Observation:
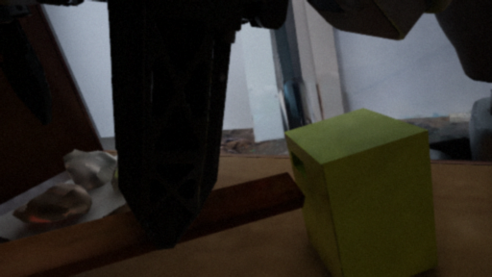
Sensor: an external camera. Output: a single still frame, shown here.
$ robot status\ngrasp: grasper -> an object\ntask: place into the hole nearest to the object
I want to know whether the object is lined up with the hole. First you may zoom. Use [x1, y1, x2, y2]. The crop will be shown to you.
[150, 77, 350, 277]
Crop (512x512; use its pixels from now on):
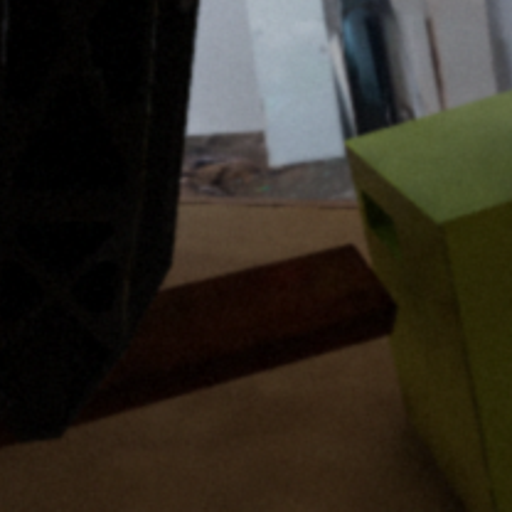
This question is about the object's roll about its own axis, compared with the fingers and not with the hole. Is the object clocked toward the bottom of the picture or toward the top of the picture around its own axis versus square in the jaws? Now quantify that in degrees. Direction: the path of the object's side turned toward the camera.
Down, 14°
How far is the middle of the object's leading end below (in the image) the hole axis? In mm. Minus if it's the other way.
9.6
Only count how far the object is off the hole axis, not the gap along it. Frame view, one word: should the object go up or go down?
up
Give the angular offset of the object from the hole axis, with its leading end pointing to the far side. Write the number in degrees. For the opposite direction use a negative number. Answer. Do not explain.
14
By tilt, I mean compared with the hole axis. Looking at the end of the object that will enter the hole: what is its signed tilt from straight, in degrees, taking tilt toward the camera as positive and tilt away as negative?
-14°
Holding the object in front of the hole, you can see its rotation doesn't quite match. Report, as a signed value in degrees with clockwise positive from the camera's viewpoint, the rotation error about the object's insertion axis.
+22 degrees
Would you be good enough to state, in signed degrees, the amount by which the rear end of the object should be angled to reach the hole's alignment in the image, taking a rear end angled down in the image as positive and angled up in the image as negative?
+3°
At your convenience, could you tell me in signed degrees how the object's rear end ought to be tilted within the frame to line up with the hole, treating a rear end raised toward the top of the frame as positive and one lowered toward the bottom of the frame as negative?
-3°
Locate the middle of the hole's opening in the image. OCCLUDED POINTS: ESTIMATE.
[380, 223]
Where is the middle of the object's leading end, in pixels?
[371, 287]
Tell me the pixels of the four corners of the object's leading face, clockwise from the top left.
[351, 241], [399, 306], [392, 336], [346, 270]
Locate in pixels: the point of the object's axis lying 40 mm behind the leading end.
[138, 350]
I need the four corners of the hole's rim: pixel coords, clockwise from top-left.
[359, 186], [393, 219], [403, 264], [368, 227]
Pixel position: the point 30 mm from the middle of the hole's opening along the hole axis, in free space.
[211, 277]
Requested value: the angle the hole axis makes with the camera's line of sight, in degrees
77°
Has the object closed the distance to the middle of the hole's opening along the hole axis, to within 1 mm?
No
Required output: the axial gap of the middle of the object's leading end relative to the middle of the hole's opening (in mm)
5.0 mm
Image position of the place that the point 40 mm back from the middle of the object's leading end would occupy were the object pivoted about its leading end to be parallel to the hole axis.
[140, 362]
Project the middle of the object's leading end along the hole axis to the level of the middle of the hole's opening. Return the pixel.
[399, 278]
